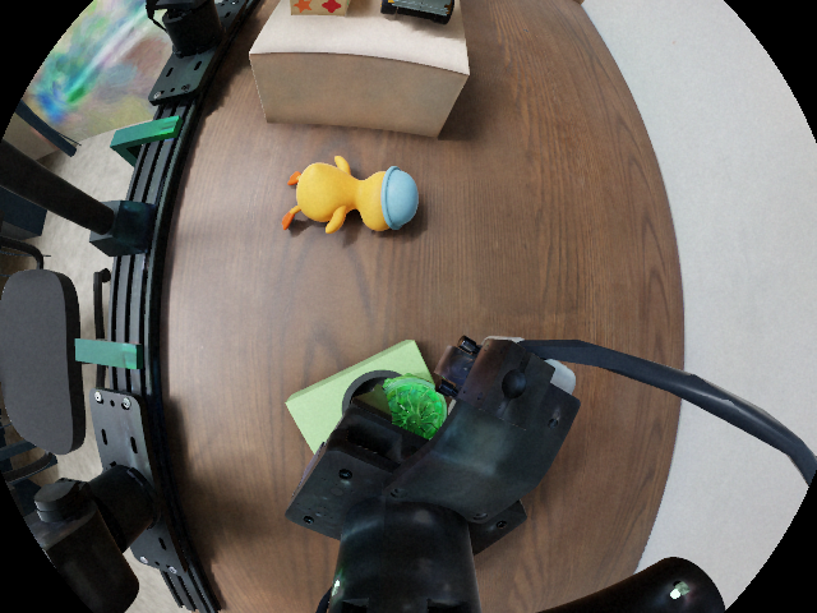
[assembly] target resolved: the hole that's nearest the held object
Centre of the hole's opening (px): (382, 409)
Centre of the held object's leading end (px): (405, 404)
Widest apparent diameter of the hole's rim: 66 px
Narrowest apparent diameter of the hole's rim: 62 px
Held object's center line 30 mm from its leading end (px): (412, 419)
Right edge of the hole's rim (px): (414, 407)
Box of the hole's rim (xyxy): [348, 376, 414, 439]
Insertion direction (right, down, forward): [-0.21, 0.08, 0.97]

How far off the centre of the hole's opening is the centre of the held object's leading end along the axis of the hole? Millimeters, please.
Unclear from this far: roughly 14 to 40 mm. A closer look would help.
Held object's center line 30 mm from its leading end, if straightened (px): (415, 415)
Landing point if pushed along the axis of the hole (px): (401, 399)

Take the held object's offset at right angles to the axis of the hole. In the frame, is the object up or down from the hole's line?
It's up from the line in the frame.

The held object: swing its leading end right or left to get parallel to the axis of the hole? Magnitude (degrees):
Left, 3 deg

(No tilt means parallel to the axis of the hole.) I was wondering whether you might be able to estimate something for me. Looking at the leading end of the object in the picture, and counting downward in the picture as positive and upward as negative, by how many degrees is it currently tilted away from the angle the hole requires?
-5°

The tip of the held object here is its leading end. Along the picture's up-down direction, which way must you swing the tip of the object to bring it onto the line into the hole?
Downward
